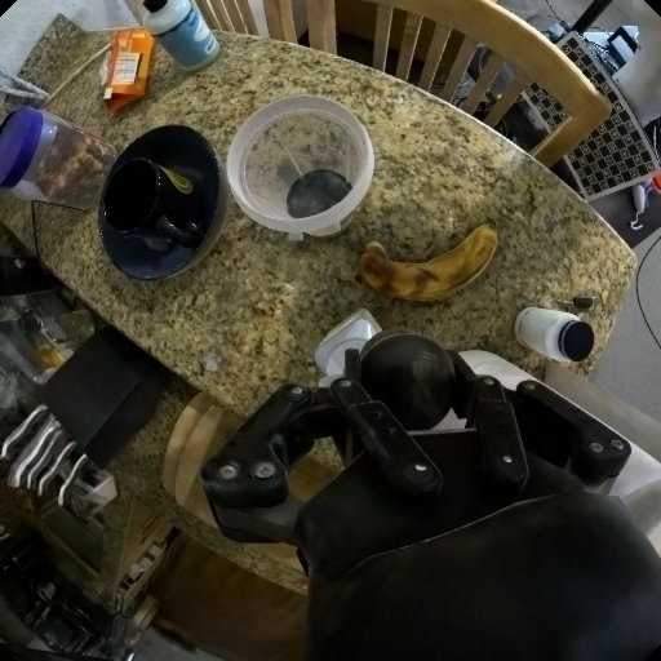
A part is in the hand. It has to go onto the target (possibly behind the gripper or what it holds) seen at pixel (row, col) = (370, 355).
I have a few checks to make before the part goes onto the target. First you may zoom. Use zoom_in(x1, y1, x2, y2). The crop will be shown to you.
zoom_in(260, 240, 480, 460)
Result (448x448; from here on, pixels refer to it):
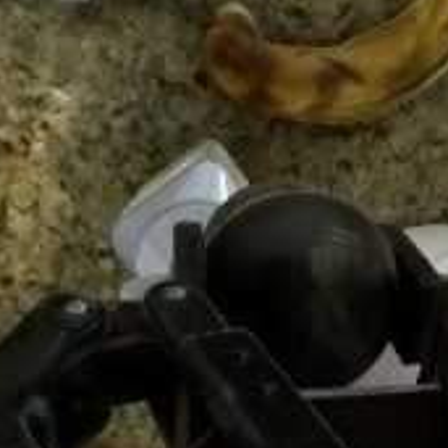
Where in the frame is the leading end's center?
[278, 259]
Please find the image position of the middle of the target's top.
[194, 266]
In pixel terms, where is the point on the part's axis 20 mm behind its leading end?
[291, 285]
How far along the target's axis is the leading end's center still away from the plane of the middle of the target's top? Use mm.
Can't tell exactly at this size: roughly 27 to 50 mm. A closer look would settle it.
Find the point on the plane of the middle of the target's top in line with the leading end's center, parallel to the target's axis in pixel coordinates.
[267, 231]
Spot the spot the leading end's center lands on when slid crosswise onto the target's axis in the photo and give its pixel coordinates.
[191, 300]
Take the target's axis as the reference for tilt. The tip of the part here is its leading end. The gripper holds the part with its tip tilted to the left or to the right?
The tip is tilted to the left.
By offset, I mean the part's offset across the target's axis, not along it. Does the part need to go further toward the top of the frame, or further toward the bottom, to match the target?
Further toward the bottom
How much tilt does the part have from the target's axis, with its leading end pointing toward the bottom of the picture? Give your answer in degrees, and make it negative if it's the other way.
-5
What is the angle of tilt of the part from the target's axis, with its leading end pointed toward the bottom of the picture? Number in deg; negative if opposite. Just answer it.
-5
